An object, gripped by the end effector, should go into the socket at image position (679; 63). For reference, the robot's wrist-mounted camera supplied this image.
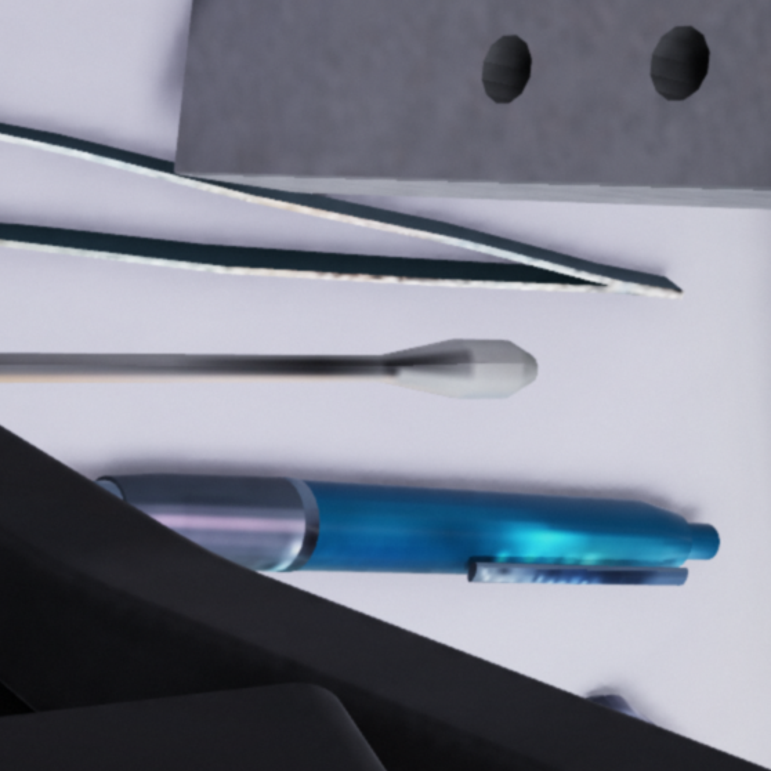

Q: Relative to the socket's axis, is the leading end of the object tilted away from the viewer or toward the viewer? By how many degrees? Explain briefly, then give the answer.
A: Leading end at [528, 369]
30 mm back along its center line: [188, 368]
If it were straight, that would be at [213, 341]
The difference has a component of 23.3 px away from the viewer
At about 8.95 px/mm, that's 23.3 / 8.95 = 2.6 mm
Its back end leans asin(2.6 / 30) = 5° that way, so its leading end points toward the viewer
=> toward, 5 degrees

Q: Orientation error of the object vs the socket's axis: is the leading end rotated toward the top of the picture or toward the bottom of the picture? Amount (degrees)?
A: up, 4 degrees

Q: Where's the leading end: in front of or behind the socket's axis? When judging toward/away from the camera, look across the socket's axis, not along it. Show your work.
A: Leading end at [528, 369], socket at [679, 63]
Gap along the axis ≈ 15.1 mm
Pushed straight in, it lands at [659, 380]
Its miss has a component of 34.1 px toward the viewer
Scale that way ≈ 9.39 px/mm
Offset = 34.1 / 9.39 = 3.6 mm
=> in front
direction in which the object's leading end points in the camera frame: [0.82, 0.04, 0.57]
